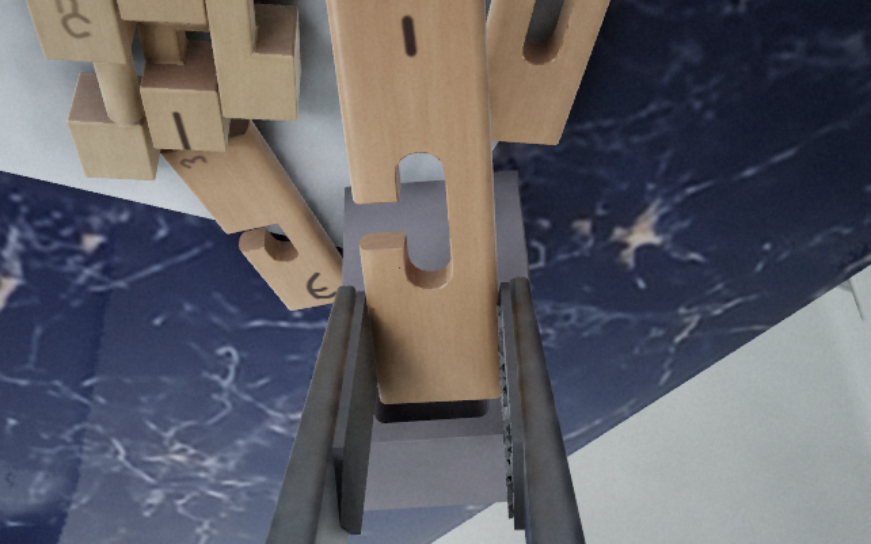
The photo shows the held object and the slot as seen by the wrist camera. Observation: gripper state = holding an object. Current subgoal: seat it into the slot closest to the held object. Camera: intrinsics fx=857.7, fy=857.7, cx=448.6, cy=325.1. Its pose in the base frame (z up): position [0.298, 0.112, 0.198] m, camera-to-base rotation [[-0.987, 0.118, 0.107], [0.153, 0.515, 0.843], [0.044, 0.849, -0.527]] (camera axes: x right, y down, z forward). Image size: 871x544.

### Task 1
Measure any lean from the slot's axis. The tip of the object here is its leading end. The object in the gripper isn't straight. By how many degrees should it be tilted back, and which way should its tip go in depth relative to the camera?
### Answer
28°, tip away from the camera
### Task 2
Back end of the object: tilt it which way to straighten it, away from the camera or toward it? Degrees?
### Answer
Toward the camera, 28°
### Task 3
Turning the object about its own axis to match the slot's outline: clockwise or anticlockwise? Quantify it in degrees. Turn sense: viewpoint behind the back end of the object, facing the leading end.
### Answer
1 degree anticlockwise
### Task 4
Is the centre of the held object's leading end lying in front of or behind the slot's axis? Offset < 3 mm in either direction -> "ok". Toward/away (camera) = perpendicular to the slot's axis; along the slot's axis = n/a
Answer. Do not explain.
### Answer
in front
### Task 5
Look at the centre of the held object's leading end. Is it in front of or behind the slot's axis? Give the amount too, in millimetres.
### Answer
14.7 mm in front
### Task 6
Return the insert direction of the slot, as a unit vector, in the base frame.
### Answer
[0.10, 1.00, 0.00]
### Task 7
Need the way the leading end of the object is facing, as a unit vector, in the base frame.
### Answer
[0.09, 0.88, 0.47]
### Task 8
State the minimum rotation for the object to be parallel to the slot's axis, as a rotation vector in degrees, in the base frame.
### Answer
[-28, 3, 0]
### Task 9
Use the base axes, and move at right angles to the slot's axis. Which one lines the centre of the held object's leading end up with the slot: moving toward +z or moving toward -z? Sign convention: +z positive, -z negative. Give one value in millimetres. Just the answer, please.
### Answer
-14.3
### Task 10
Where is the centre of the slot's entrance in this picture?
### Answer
[431, 399]
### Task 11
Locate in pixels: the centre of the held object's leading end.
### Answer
[441, 391]
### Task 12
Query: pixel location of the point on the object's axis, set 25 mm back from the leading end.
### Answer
[433, 299]
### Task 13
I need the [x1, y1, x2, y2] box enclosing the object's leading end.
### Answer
[378, 377, 503, 406]
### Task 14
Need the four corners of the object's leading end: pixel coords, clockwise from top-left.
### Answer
[381, 383], [502, 377], [503, 399], [378, 406]
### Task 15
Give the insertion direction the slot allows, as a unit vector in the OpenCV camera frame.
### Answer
[0.06, 0.52, 0.85]
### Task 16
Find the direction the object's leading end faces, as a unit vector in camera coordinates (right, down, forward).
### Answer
[0.07, 0.86, 0.51]
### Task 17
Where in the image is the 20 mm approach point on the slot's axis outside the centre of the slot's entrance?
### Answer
[425, 364]
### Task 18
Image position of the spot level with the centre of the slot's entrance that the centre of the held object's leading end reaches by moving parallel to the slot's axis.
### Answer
[449, 446]
